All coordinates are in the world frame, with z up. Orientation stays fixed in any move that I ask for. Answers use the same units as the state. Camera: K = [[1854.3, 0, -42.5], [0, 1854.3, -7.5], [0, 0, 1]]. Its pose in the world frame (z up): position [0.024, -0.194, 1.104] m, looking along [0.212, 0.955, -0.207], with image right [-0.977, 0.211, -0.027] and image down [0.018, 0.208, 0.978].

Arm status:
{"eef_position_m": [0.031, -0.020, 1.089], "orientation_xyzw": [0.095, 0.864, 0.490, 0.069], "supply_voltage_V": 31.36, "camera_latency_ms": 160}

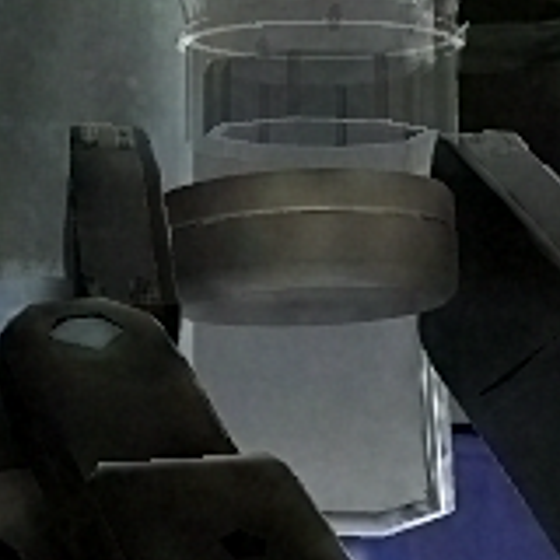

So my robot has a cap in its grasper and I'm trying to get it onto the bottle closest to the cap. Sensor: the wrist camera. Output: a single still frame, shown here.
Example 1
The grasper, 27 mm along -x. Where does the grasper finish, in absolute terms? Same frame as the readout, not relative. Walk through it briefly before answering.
Now at [0.031, -0.020, 1.089]
Move by [-0.027, 0.000, 0.000]
x: 0.031 - 0.027 = 0.004
y: -0.020 + 0.000 = -0.020
z: 1.089 + 0.000 = 1.089
Answer: [0.004, -0.020, 1.089]
